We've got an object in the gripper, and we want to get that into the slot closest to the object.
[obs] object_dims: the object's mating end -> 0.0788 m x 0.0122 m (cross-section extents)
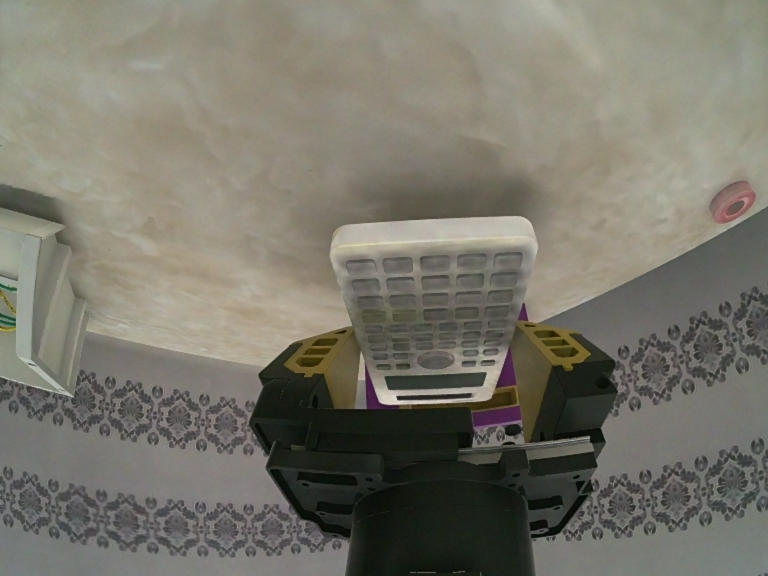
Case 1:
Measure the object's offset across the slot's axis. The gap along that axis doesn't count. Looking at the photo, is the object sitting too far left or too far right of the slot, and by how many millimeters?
Too far left, 21.1 mm
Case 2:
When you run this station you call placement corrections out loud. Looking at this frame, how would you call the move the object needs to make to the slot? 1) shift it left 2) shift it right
2
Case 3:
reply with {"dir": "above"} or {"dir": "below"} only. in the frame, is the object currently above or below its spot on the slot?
{"dir": "above"}
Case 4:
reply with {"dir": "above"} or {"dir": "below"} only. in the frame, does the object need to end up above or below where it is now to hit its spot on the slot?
{"dir": "below"}
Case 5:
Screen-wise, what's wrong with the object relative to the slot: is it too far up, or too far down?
It's too far up on the screen.
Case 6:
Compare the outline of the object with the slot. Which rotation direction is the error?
Clockwise
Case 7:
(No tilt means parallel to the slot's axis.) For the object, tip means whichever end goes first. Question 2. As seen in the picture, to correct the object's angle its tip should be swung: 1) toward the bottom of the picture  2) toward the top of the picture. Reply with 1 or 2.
2
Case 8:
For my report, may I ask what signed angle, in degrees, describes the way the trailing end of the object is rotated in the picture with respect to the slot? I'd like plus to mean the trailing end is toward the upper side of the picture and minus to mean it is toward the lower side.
+11°
